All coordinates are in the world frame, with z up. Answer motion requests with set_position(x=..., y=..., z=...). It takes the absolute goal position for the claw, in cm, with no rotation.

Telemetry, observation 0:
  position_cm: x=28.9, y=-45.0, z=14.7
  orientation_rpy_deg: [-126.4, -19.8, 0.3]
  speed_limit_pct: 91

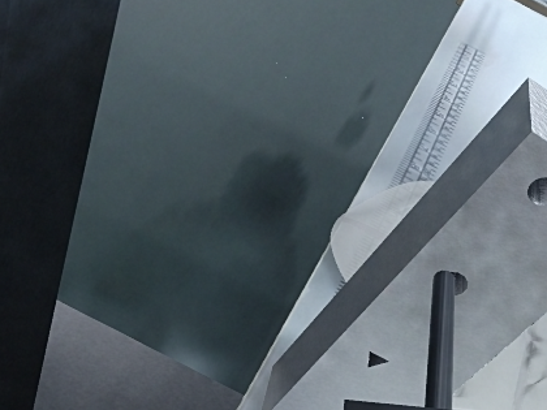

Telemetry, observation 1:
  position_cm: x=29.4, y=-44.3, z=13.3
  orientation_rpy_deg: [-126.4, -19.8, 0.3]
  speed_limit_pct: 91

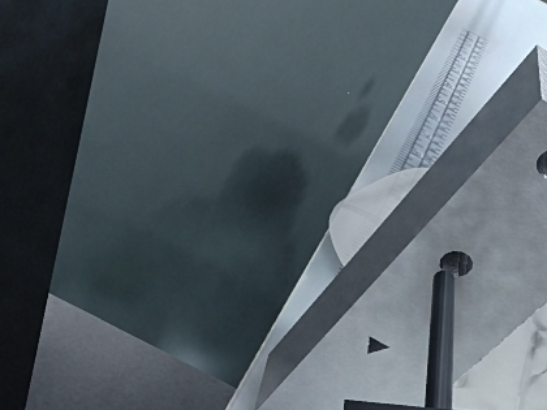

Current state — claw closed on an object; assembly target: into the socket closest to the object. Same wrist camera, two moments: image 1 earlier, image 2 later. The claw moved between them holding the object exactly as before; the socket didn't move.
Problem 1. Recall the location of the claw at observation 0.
x=28.9, y=-45.0, z=14.7
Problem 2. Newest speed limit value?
91%
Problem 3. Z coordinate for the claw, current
13.3
